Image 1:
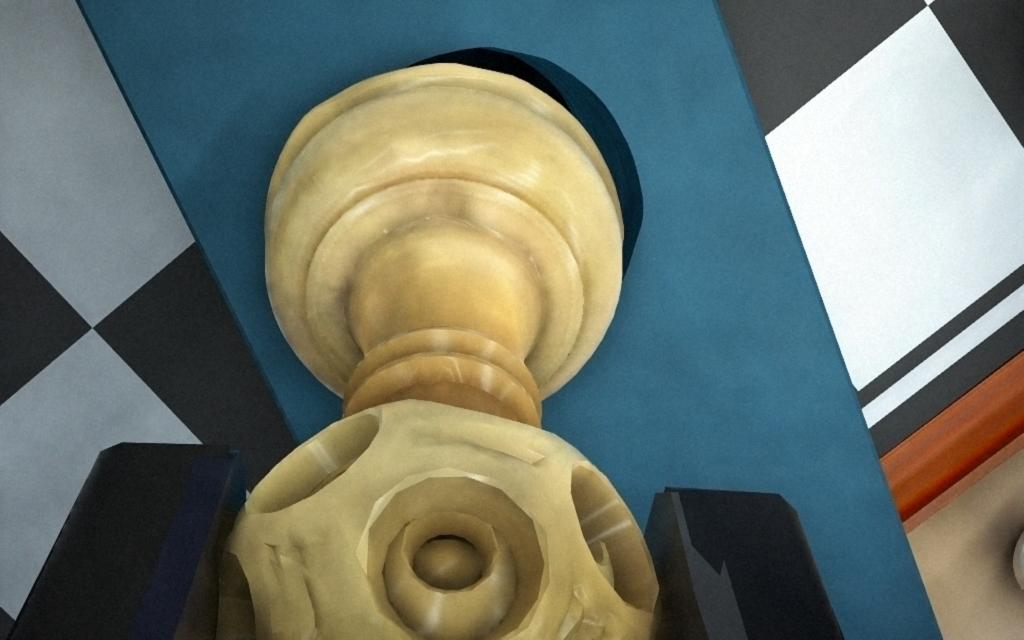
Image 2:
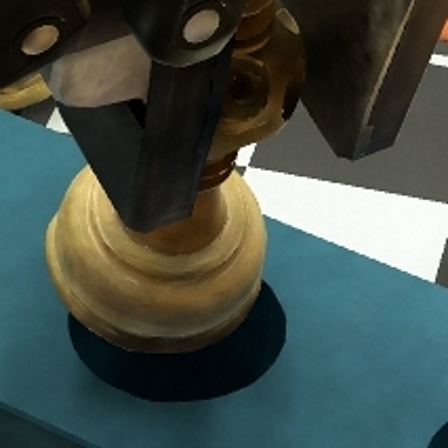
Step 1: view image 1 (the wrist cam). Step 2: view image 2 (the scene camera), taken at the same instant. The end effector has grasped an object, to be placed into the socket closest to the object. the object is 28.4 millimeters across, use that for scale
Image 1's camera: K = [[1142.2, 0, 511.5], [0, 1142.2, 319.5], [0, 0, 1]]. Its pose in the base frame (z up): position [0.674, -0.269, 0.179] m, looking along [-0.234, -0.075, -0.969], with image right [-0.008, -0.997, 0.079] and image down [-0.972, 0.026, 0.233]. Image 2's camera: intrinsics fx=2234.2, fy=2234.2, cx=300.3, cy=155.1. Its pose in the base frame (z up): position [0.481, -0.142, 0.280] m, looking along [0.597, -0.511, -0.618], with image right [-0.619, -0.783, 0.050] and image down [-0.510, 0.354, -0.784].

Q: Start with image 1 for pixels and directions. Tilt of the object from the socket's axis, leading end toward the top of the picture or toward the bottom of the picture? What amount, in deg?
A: 17° up

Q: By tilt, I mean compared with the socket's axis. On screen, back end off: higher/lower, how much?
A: Lower, 17°

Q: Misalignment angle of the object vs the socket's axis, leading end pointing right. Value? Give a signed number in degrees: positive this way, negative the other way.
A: +2

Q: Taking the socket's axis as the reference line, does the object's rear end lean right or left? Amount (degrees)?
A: 2° left

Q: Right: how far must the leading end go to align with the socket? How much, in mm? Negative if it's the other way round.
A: +3.9

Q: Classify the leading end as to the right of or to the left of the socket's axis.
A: left

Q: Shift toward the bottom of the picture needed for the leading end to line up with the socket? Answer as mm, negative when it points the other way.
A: +0.4
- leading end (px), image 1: (443, 231)
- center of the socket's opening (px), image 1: (482, 213)
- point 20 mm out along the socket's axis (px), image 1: (496, 251)
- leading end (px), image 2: (153, 263)
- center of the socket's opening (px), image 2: (178, 324)
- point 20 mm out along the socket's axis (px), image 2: (180, 210)
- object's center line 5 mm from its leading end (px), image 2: (159, 242)
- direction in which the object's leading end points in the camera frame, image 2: [-0.20, 0.58, 0.79]
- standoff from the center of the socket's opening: 12.6 mm
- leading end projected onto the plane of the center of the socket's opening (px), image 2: (152, 334)
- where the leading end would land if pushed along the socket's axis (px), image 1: (440, 209)
